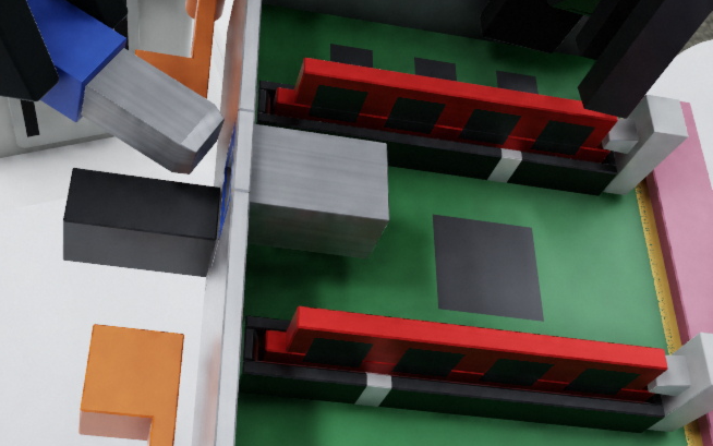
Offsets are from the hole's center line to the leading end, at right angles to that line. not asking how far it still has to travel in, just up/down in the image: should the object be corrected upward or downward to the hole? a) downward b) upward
a
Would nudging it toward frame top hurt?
Yes
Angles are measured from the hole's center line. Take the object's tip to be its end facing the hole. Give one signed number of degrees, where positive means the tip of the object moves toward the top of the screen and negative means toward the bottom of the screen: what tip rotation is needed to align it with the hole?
24
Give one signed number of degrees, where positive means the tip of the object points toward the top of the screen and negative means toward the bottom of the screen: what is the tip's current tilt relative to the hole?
-24
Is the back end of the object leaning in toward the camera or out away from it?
away
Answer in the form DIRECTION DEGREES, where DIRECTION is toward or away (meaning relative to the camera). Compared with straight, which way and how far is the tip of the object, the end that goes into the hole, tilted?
toward 14
